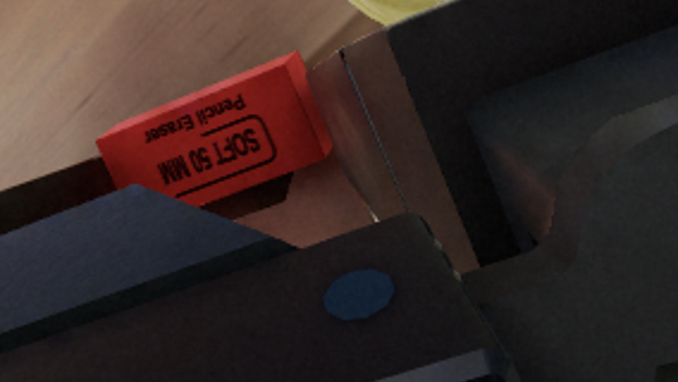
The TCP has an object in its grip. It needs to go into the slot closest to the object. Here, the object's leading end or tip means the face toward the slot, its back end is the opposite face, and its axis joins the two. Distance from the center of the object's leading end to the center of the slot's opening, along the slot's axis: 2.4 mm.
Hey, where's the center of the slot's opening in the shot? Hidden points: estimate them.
(190, 219)
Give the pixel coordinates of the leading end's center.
(236, 185)
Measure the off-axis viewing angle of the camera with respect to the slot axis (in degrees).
57°
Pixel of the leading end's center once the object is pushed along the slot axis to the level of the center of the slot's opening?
(241, 194)
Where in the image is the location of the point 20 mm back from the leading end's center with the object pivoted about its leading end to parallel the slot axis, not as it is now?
(196, 102)
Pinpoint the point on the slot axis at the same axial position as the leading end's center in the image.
(185, 210)
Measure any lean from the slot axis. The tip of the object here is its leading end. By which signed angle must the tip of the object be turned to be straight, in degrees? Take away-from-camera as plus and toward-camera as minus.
+11°
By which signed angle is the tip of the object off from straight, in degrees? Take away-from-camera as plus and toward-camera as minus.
-11°
